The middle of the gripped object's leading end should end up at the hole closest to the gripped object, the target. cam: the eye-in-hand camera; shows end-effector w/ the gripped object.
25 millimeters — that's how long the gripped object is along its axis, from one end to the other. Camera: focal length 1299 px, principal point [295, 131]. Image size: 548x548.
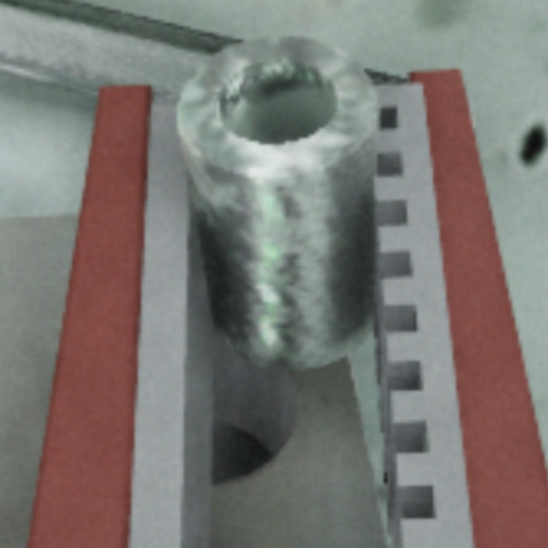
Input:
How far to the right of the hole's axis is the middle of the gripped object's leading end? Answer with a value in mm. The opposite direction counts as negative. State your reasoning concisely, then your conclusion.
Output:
Leading end at [294, 307], hole at [192, 404]
Gap along the axis ≈ 12.6 mm
Pushed straight in, it lands at [286, 400]
Its miss has a component of 93.6 px to the right
Scale that way ≈ 11.33 px/mm
Offset = 93.6 / 11.33 = 8.3 mm
So: 8.3
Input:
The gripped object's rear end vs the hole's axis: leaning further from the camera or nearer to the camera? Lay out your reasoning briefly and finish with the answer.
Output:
If it were straight, the gripped object would be seen about 40° from end-on
It's seen about 33° from end-on
Its rear end leans 40 - 33 = 7° nearer to the camera, so its leading end points further from the camera
So: Nearer
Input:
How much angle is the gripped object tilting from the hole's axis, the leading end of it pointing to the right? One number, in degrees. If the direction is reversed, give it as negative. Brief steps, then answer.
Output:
Leading end at [294, 307]
20 mm back along its center line: [280, 150]
If it were straight, that would be at [308, 125]
The difference has a component of 27.9 px to the left
At about 14.03 px/mm, that's 27.9 / 14.03 = 2.0 mm
Its rear end leans asin(2.0 / 20) = 6° that way, so its leading end points to the right
So: 6
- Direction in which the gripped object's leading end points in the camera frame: [0.05, 0.66, 0.75]
